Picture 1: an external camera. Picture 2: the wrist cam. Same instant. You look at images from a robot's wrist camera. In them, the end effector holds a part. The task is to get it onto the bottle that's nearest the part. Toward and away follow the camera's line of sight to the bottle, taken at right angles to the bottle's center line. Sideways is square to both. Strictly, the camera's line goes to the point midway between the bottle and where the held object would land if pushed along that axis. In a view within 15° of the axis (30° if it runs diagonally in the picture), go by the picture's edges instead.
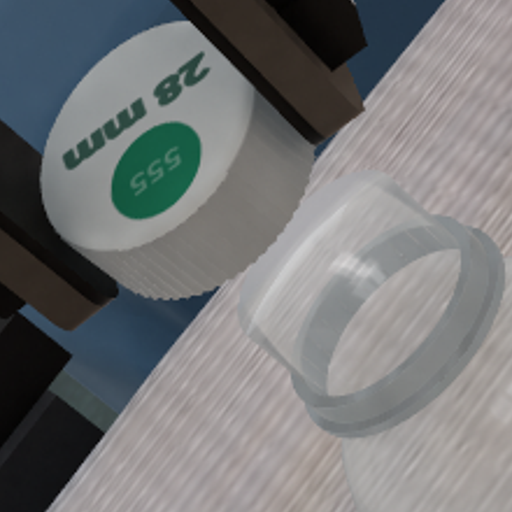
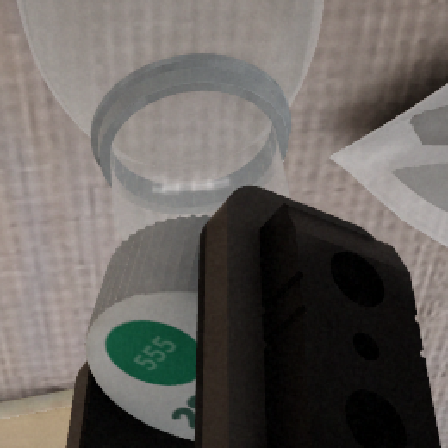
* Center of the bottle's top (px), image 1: [316, 254]
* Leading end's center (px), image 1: [207, 183]
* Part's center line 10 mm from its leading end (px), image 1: [156, 141]
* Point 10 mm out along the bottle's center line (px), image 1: [261, 204]
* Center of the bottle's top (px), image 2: [202, 210]
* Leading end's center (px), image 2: [220, 297]
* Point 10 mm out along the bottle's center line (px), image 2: [211, 265]
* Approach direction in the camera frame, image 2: [-0.07, -0.68, 0.73]
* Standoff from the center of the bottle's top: 17.1 mm
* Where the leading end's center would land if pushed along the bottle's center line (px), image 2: [203, 198]
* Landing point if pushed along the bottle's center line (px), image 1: [303, 270]
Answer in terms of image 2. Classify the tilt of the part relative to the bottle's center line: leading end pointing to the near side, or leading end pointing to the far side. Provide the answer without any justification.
Far side
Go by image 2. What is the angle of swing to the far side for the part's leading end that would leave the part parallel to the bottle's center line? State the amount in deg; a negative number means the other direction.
-6.7
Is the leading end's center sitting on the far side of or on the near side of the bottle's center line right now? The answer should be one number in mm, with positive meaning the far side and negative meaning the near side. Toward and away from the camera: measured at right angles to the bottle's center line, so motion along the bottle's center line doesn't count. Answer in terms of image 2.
-2.4
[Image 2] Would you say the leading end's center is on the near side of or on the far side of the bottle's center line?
Near side
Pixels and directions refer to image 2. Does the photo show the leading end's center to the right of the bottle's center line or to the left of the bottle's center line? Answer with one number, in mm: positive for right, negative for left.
0.5
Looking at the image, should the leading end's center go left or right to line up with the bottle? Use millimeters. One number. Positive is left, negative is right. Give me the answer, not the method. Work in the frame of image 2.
0.5
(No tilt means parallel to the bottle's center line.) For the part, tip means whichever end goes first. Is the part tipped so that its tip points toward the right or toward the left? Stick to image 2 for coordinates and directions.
Its tip points toward the right.
